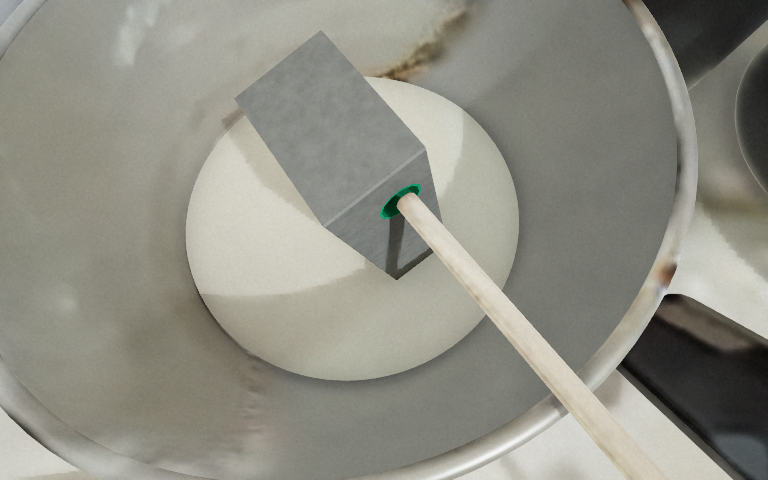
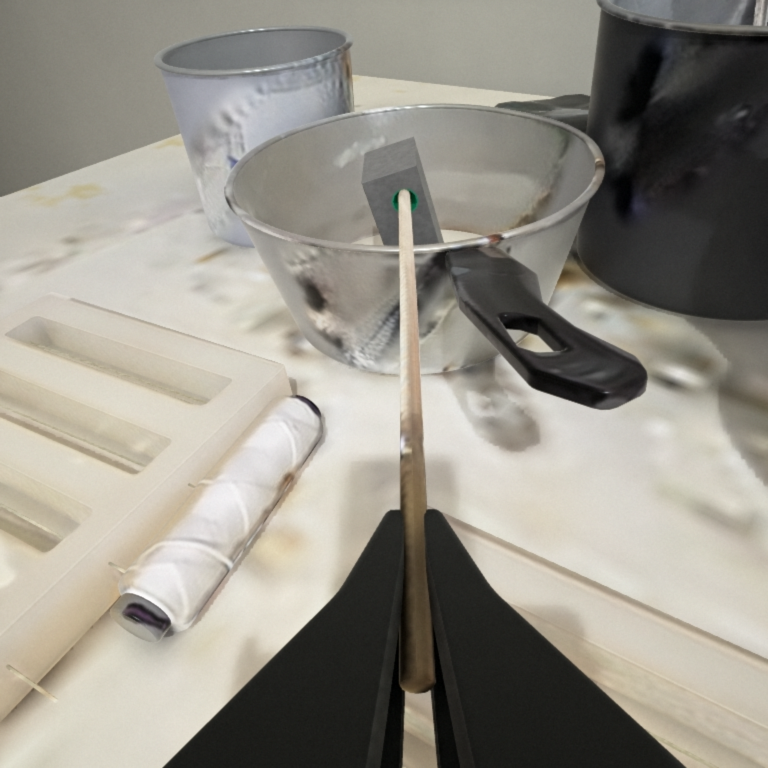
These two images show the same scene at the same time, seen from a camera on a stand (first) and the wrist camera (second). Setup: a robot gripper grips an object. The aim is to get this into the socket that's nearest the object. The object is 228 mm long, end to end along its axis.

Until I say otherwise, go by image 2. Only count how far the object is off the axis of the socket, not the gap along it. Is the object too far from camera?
No
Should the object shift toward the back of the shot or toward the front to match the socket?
Toward the back
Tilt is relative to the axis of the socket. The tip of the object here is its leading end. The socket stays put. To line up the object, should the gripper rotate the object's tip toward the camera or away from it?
Rotate the tip 5° toward the camera.
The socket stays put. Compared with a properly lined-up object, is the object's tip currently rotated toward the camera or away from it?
The tip is rotated 5° away from the camera.
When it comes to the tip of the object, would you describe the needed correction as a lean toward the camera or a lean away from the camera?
Toward
